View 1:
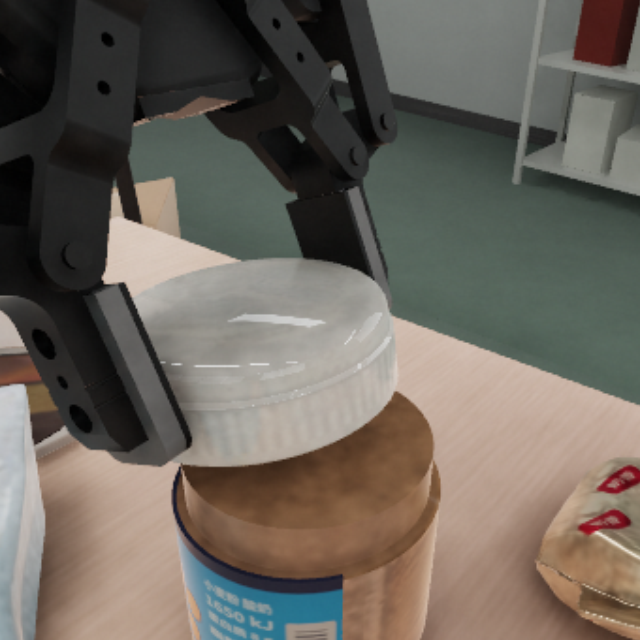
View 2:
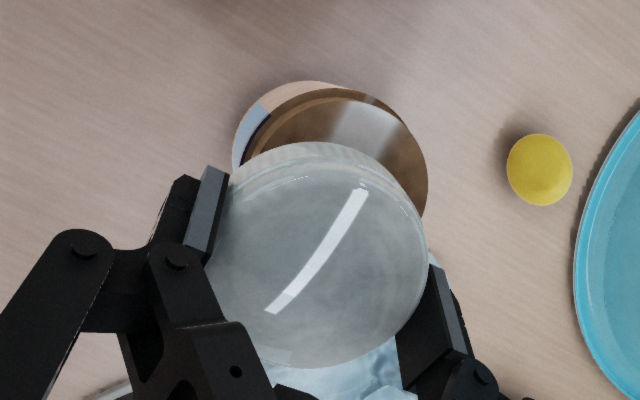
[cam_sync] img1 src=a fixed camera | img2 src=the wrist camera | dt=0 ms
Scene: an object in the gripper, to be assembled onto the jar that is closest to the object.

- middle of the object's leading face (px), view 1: (263, 386)
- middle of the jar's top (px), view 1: (311, 438)
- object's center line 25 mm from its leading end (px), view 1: (247, 298)
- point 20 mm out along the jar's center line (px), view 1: (310, 371)
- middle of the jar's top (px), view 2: (341, 193)
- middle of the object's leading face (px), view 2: (309, 242)
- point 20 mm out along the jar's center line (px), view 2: (357, 210)
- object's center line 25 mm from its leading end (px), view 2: (319, 283)
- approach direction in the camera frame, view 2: [-0.20, -0.26, 0.94]
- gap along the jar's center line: 6 mm
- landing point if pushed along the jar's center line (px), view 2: (306, 237)
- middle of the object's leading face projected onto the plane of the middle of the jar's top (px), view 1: (264, 404)

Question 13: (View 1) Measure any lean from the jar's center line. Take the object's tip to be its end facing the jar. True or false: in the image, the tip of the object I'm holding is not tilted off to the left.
True

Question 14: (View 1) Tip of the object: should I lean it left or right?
Left.

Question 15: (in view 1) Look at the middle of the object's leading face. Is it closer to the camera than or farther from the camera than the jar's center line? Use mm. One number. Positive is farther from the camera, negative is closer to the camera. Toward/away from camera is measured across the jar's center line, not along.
+15

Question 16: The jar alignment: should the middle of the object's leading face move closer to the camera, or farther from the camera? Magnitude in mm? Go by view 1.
closer, 15 mm

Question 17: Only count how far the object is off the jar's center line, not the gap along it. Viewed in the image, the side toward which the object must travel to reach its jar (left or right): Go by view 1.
Right

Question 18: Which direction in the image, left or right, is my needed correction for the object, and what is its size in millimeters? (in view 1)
Right, 11 mm

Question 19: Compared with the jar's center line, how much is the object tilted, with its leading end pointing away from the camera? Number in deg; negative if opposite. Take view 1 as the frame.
-5.5
